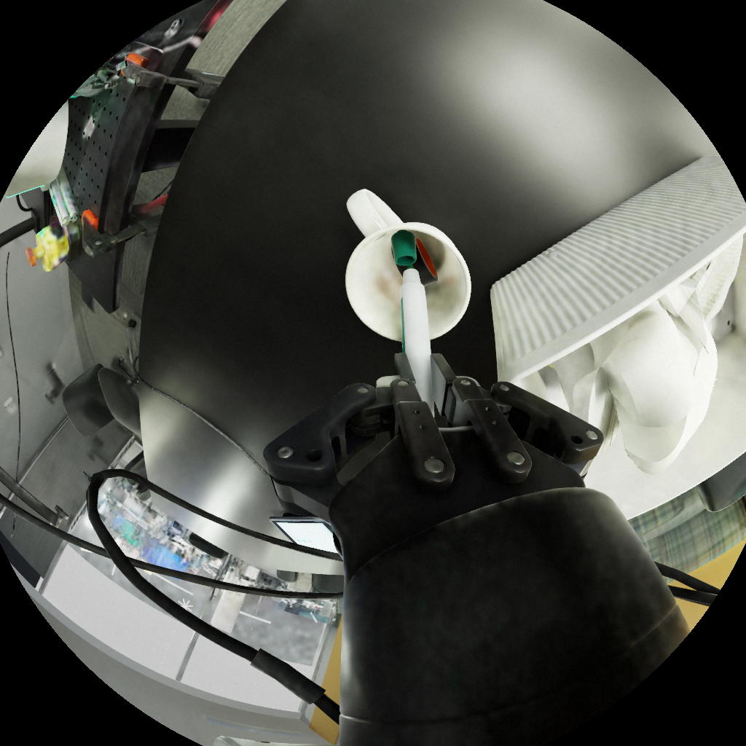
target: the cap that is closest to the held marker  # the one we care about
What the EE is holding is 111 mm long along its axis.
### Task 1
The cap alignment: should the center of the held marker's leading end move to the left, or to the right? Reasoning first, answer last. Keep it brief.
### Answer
Leading end at [410, 265], cap at [405, 260]
Gap along the axis ≈ 6.7 mm
Pushed straight in, it lands at [409, 258]
Its miss has a component of 4.1 px to the right
Scale that way ≈ 1.32 px/mm
Offset = 4.1 / 1.32 = 3.1 mm
=> Left
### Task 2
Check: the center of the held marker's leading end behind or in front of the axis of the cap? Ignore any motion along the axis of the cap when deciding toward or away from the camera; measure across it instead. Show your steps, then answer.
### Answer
Leading end at [410, 265], cap at [405, 260]
Gap along the axis ≈ 6.7 mm
Pushed straight in, it lands at [409, 258]
Its miss has a component of 2.3 px toward the viewer
Scale that way ≈ 0.71 px/mm
Offset = 2.3 / 0.71 = 3.2 mm
=> In front
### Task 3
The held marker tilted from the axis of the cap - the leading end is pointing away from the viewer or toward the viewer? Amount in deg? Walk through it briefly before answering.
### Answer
If it were straight, the held marker would be seen about 58° from end-on
It's seen about 51° from end-on
Its rear end leans 58 - 51 = 7° toward the viewer, so its leading end points away from the viewer
=> Away, 7°
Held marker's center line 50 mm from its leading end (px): [414, 324]
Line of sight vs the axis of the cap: 57°
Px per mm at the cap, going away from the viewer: 0.7
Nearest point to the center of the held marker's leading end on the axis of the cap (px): [406, 268]
